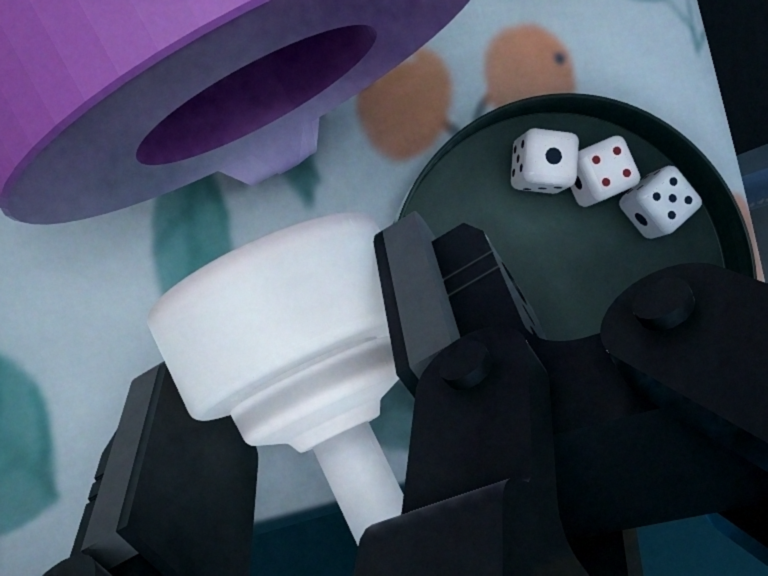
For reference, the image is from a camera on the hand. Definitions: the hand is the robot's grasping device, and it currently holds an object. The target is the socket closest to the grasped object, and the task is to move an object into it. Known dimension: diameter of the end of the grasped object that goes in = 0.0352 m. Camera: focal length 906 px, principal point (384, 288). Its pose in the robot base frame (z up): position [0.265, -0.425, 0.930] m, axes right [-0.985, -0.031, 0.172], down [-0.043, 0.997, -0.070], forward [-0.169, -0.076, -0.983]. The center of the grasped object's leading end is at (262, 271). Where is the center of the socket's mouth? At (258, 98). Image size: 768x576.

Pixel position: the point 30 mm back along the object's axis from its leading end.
(354, 462)

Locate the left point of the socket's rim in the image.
(138, 162)

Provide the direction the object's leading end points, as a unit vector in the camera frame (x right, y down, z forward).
[-0.44, -0.88, 0.16]

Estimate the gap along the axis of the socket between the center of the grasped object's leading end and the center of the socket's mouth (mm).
21 mm

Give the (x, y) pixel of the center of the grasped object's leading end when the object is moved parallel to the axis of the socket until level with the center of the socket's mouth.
(191, 141)

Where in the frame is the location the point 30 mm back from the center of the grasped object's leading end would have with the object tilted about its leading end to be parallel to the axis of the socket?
(363, 454)

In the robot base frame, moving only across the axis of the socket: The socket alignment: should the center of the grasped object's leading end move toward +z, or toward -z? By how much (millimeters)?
+z, 5 mm

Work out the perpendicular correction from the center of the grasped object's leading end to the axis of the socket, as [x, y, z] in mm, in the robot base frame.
[-9.2, -5.5, 5.0]

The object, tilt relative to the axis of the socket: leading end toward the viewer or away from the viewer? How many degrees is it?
away, 11 degrees

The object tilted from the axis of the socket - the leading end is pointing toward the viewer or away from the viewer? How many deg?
away, 11 degrees

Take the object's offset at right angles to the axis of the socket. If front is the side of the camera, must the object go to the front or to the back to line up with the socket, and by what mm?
To the front, 4 mm.

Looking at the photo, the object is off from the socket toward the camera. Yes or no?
No

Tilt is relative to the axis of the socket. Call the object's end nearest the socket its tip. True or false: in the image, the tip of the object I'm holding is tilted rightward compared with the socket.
True

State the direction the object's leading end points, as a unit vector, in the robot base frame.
[0.45, -0.88, -0.18]
